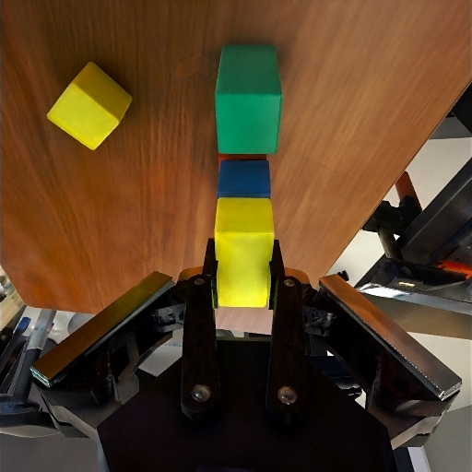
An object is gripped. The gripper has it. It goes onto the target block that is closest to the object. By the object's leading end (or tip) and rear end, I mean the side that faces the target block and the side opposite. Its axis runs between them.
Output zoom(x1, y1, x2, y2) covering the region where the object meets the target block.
zoom(180, 160, 340, 320)
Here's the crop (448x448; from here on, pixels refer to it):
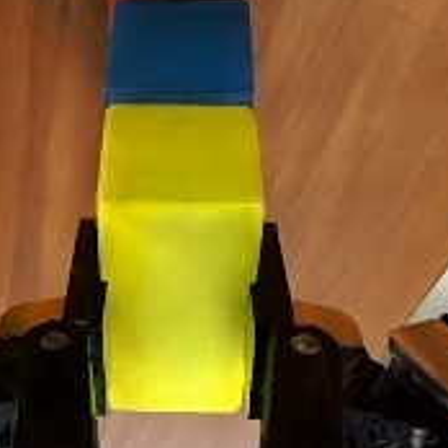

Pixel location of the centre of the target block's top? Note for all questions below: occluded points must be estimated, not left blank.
(176, 197)

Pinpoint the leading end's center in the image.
(177, 216)

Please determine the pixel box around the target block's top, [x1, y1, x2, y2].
[101, 88, 256, 282]

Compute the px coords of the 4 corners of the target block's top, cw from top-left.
(101, 88), (256, 90), (236, 282), (114, 280)

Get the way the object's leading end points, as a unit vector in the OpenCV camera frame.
[0.02, -0.68, 0.73]

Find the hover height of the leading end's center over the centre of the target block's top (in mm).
4.1

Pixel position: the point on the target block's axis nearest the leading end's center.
(176, 211)

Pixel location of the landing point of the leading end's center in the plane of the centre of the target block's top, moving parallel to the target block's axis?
(177, 202)

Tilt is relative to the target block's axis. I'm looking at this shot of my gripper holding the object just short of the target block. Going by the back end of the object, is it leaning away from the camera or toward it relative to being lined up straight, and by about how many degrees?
Toward the camera, 6°

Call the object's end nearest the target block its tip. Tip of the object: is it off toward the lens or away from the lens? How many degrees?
Away from the lens, 6°

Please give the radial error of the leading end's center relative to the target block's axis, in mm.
1.8
